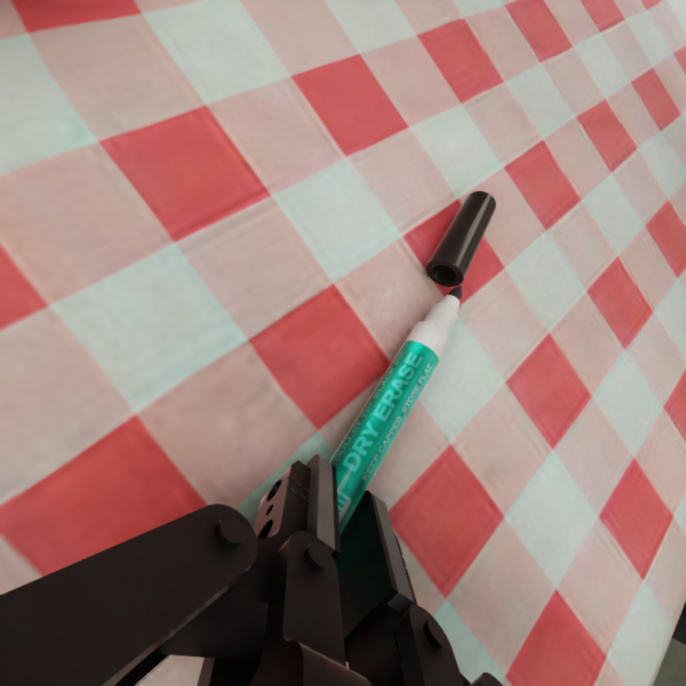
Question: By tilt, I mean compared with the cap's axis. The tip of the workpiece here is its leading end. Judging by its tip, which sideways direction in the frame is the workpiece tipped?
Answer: Right
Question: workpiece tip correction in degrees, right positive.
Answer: -4
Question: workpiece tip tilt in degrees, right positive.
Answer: 4
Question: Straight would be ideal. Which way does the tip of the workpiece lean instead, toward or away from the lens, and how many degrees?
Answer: Away from the lens, 2°
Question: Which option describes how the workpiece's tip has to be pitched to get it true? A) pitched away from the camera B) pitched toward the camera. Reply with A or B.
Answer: B
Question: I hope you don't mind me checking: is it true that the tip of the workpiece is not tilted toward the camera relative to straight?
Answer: Yes
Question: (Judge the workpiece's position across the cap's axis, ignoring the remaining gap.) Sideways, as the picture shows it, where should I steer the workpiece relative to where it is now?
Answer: Further left
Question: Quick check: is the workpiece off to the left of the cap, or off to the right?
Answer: It's off to the right.
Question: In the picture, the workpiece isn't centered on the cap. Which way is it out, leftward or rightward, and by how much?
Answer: Rightward, 8 mm
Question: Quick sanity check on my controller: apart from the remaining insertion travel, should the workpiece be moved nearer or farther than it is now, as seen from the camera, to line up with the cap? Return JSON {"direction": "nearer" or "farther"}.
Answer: {"direction": "nearer"}
